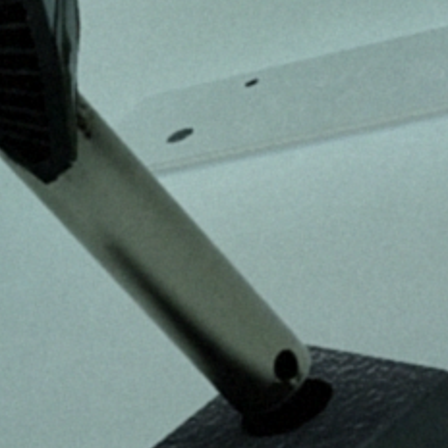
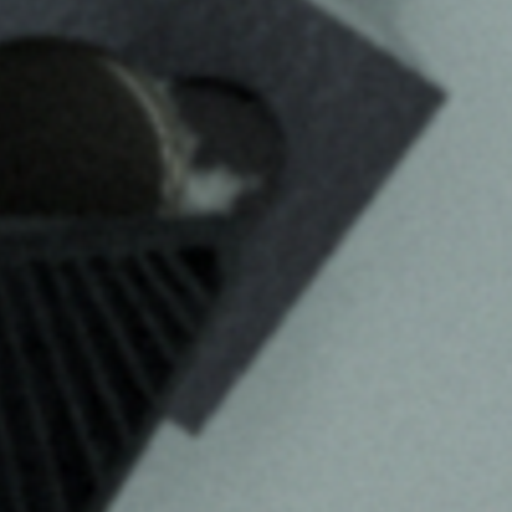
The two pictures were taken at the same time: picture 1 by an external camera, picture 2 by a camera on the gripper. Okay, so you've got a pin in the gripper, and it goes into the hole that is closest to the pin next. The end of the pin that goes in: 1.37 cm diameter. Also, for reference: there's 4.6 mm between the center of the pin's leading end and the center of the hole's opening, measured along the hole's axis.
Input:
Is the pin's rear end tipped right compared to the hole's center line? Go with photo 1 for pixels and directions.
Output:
No

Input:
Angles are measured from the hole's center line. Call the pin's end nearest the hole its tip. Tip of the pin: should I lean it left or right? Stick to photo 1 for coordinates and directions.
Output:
Left.

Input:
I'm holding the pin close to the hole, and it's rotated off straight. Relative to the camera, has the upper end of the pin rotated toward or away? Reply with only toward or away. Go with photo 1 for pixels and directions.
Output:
toward

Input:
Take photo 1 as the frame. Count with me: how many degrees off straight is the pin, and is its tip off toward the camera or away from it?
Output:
7 degrees, away from the camera.
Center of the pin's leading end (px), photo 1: (274, 382)
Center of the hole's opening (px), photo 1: (286, 407)
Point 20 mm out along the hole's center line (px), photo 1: (232, 292)
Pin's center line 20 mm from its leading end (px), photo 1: (192, 291)
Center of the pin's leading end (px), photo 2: (204, 167)
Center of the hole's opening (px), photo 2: (201, 157)
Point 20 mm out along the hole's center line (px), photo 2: (214, 203)
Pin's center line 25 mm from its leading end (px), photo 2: (149, 170)
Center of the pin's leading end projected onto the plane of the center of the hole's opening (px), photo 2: (201, 157)
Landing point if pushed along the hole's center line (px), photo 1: (286, 407)

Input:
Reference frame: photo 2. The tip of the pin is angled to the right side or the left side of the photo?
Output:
It is angled to the right side.

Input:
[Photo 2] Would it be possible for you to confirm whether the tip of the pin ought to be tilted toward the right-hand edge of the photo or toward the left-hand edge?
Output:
It ought to be tilted toward the left-hand edge.
